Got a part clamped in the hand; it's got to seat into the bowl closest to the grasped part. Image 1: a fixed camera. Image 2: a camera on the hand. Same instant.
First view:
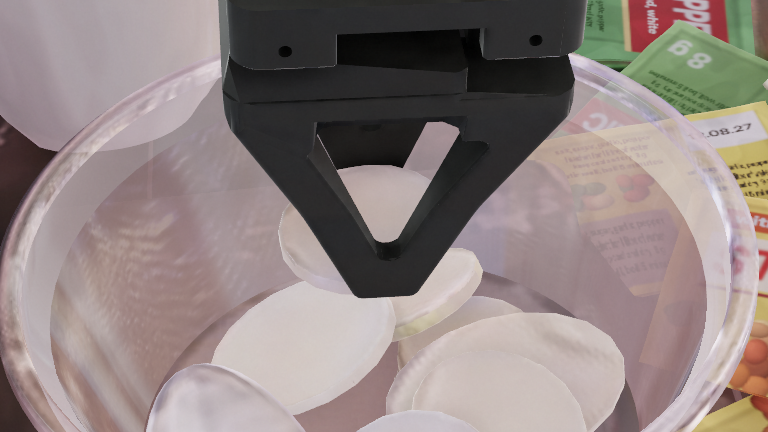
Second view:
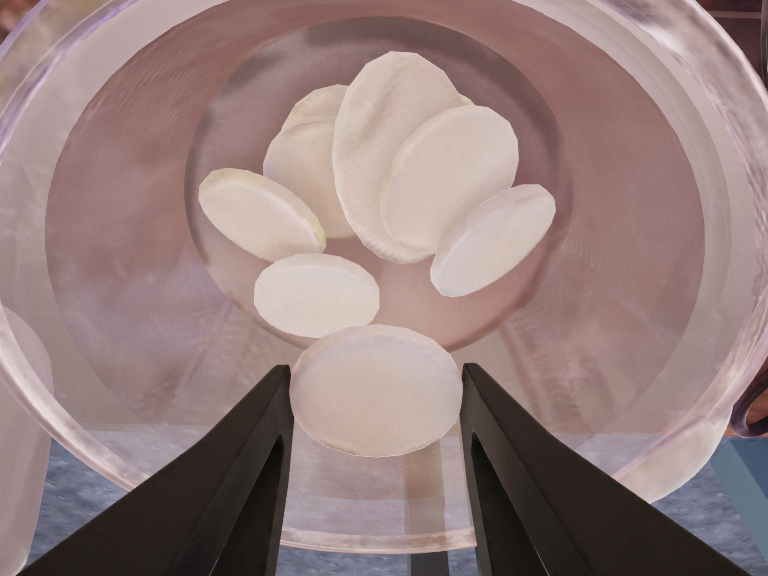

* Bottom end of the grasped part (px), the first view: [367, 236]
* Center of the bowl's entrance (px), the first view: [373, 240]
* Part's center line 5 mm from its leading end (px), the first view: [365, 220]
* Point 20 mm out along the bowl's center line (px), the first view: [368, 176]
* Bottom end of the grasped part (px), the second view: [376, 388]
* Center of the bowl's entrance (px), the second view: [373, 375]
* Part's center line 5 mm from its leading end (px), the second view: [377, 405]
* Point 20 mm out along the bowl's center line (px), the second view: [371, 450]
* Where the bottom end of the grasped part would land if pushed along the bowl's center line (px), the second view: [376, 380]
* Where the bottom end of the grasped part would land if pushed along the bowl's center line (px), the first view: [367, 243]
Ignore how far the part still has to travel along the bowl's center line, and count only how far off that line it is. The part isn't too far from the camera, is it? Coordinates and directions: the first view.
No, it isn't.
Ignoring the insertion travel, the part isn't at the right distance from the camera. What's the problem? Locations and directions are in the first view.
It's too close to the camera.
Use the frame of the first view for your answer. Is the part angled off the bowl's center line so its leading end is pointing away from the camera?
Yes
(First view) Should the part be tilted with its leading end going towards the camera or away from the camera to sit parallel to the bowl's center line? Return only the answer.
Towards
